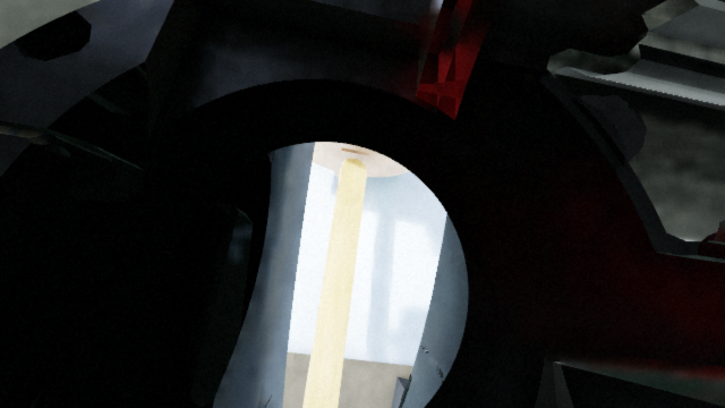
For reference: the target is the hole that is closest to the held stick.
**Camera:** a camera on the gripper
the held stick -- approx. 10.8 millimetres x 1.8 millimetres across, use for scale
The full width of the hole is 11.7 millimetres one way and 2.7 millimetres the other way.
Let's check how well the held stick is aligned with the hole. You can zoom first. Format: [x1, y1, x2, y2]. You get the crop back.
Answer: [290, 100, 430, 240]
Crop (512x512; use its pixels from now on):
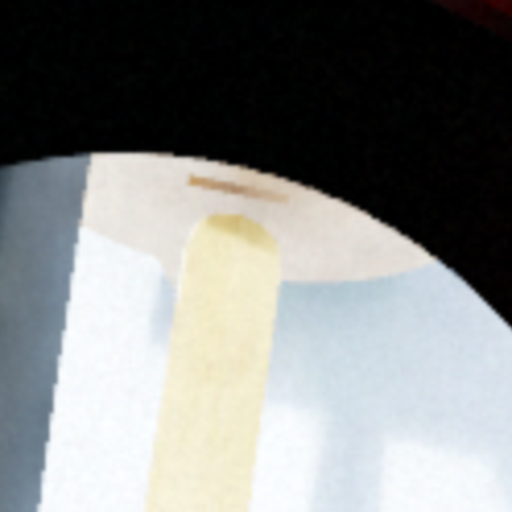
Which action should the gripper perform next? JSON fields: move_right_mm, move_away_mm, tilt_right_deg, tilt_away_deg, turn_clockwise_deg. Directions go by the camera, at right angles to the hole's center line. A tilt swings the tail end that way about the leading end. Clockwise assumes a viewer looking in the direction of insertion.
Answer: {"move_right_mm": -0.4, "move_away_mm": -0.2, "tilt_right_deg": -1, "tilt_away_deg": 2, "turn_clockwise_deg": -13}
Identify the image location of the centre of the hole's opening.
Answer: (239, 189)
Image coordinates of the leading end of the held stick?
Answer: (238, 217)
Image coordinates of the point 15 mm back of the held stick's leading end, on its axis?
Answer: (220, 344)
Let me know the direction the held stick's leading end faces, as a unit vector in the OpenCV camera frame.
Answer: [0.12, -0.95, 0.27]
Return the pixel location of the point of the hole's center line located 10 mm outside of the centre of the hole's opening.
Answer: (225, 272)
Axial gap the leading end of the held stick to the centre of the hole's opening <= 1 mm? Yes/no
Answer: No
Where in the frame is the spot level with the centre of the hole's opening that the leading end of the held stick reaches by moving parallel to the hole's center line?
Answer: (242, 191)
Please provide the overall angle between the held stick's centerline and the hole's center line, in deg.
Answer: 2
